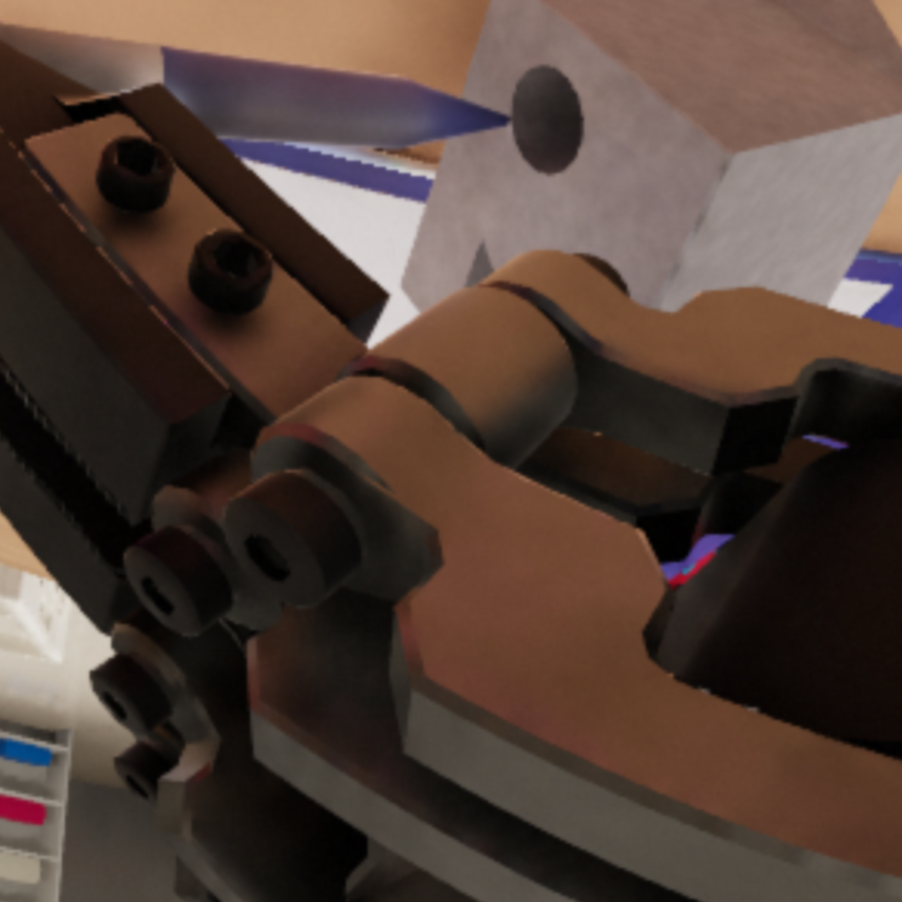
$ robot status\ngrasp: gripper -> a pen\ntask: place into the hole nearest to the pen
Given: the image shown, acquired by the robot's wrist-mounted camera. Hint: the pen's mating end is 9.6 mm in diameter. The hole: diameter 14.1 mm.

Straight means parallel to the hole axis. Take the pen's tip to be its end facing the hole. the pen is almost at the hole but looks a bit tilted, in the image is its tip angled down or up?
its tip is angled down.

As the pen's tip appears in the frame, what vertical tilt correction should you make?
Tip tilted up

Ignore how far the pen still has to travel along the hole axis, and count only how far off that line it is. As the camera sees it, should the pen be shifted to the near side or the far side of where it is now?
the near side

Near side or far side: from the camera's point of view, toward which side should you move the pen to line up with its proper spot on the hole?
Near side

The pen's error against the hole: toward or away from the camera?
Away

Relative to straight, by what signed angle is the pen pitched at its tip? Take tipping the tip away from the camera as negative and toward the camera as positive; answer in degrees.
+4°

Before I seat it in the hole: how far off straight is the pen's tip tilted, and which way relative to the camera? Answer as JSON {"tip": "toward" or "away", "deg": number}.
{"tip": "toward", "deg": 4}
